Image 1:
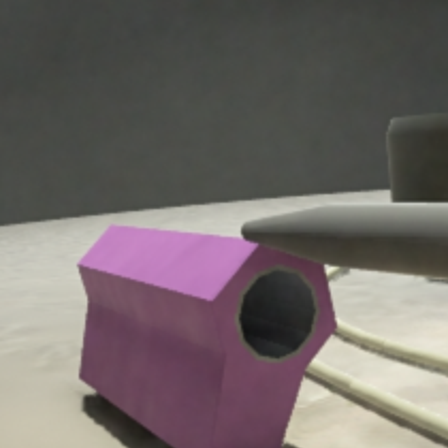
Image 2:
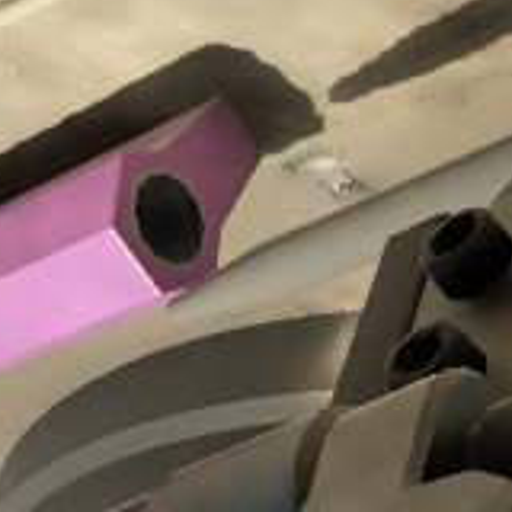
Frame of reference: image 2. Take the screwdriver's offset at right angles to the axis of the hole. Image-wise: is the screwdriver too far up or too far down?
Too far down
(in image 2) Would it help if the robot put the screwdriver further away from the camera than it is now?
Yes
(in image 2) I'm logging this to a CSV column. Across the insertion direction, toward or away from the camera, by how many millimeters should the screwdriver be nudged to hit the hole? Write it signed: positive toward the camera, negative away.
-5
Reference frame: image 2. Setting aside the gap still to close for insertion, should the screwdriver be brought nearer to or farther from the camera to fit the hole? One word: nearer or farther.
farther
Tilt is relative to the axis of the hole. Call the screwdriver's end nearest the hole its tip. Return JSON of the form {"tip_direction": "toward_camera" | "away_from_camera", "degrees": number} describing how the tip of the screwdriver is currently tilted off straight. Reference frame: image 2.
{"tip_direction": "away_from_camera", "degrees": 2.2}
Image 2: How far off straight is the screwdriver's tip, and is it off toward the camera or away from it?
2.2°, away from the camera
